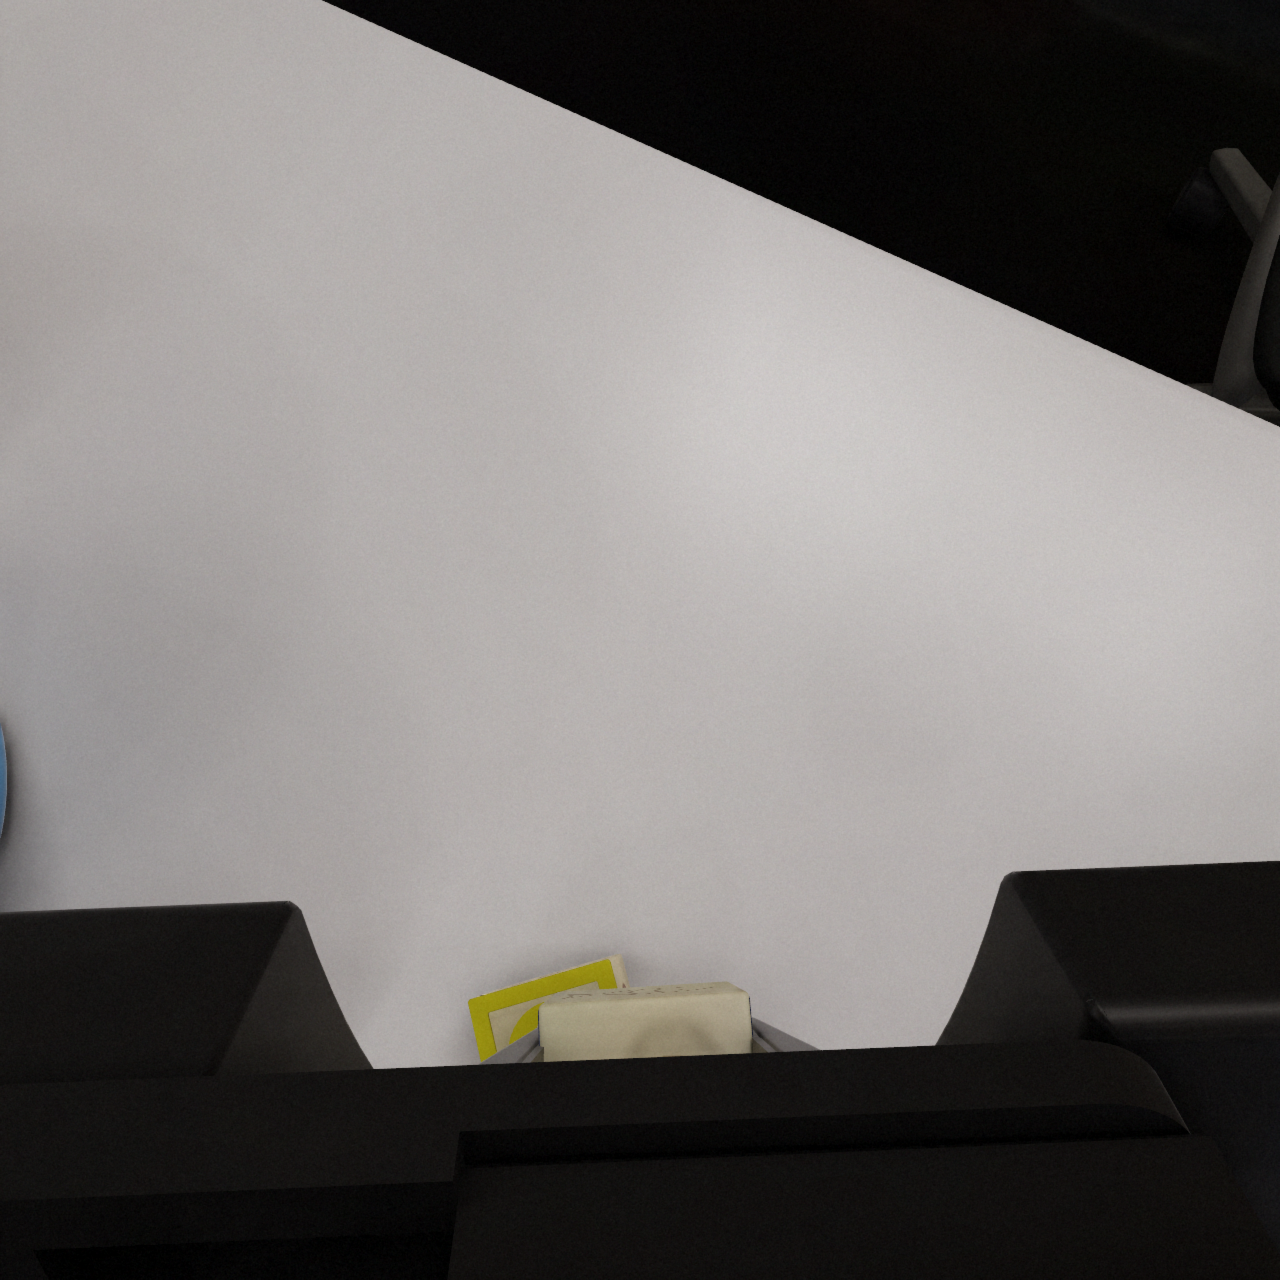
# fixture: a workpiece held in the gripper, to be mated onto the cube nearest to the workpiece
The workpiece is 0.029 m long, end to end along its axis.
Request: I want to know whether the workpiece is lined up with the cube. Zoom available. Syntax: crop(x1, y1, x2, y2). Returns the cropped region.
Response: crop(280, 560, 1000, 1280)
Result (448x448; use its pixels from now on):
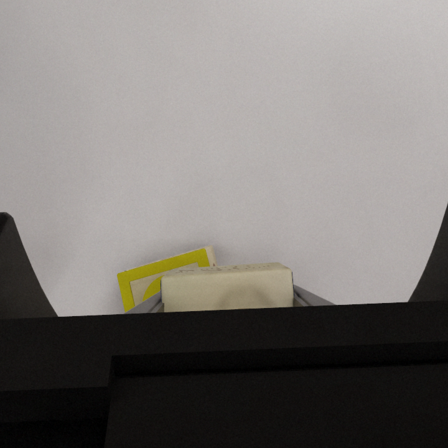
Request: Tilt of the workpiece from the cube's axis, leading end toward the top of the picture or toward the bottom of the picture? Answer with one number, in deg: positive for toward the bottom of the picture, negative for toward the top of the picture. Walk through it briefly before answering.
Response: Leading end at [229, 324]
10 mm back along its center line: [229, 330]
If it were straight, that would be at [226, 331]
The difference has a component of 0.8 px toward the top of the picture
At about 4.48 px/mm, that's 0.8 / 4.48 = 0.2 mm
Its rear end leans asin(0.2 / 10) = 1° that way, so its leading end points toward the bottom of the picture
=> 1
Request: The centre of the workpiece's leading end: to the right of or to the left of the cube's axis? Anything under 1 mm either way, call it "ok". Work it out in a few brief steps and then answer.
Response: Leading end at [229, 324], cube at [172, 308]
Gap along the axis ≈ 33.7 mm
Pushed straight on, it lands at [235, 307]
Its miss has a component of 63.1 px right
Scale that way ≈ 3.22 px/mm
Offset = 63.1 / 3.22 = 19.6 mm
=> Right
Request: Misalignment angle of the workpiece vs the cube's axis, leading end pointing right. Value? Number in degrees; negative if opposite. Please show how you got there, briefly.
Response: Leading end at [229, 324]
10 mm back along its center line: [229, 330]
If it were straight, that would be at [226, 331]
The difference has a component of 2.7 px right
At about 4.14 px/mm, that's 2.7 / 4.14 = 0.7 mm
Its rear end leans asin(0.7 / 10) = 4° that way, so its leading end points left
=> -4
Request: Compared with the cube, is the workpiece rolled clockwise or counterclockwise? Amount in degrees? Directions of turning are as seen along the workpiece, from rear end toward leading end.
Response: Clockwise, 12 degrees
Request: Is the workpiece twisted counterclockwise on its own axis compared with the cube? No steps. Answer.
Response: No
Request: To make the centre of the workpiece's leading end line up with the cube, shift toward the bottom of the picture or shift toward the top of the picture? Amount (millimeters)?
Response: Down, 0.6 mm
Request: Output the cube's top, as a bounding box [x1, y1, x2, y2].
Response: [115, 247, 230, 372]
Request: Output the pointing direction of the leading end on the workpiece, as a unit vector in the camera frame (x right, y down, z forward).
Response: [0.00, 0.28, 0.96]
